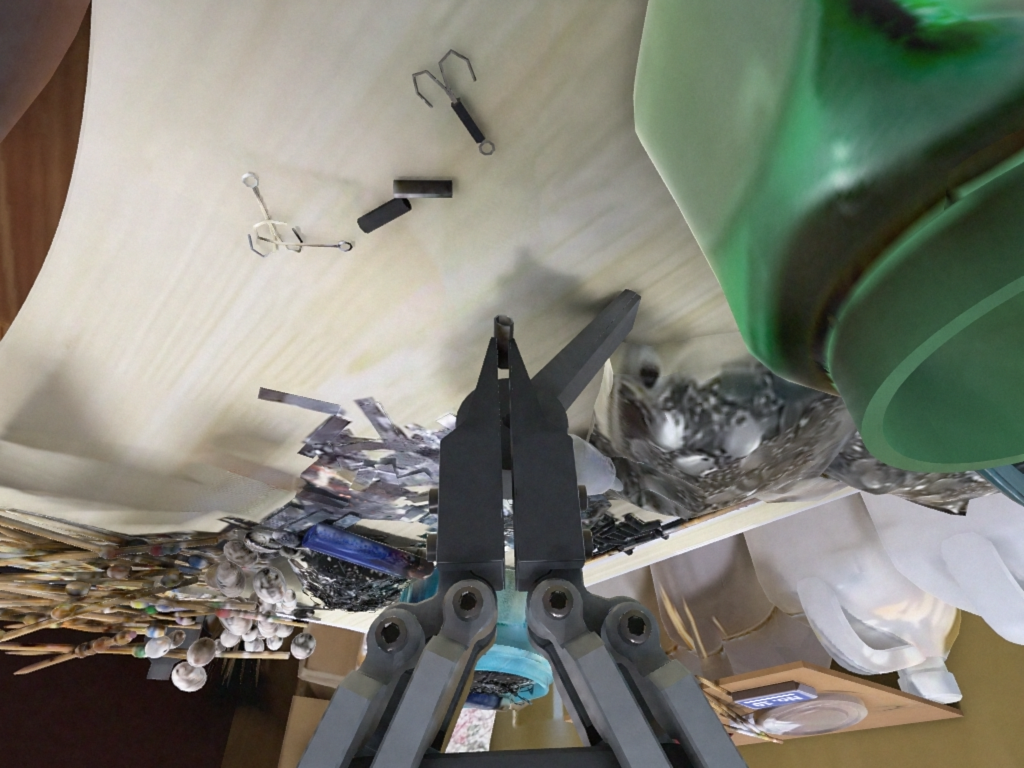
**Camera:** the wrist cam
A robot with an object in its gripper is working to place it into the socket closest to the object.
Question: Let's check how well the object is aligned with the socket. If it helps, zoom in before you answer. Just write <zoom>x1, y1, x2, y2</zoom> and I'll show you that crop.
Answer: <zoom>410, 320, 580, 490</zoom>
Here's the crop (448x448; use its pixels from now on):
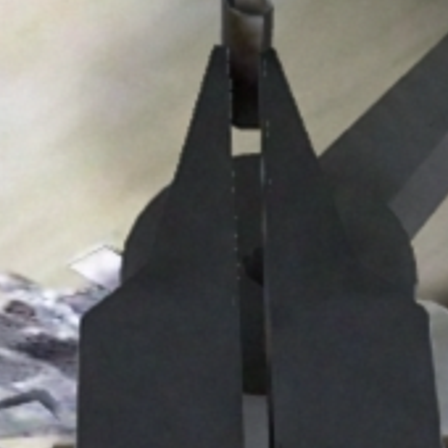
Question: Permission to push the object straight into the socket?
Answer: Not yet. Tilt the object's tail end 5.5 deg toward the camera, pivoting on its leading end. Shift the object 3 mm right and 6 mm toward the camera. Then push it straight in.
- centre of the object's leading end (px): (244, 114)
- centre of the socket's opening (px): (269, 266)
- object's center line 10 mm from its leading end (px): (246, 40)
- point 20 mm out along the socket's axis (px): (274, 151)
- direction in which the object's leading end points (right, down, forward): [-0.03, 0.69, 0.72]
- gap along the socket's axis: 19 mm
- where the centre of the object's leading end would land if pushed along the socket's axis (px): (242, 224)
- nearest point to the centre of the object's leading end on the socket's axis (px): (274, 159)
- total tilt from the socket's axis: 5.5 deg
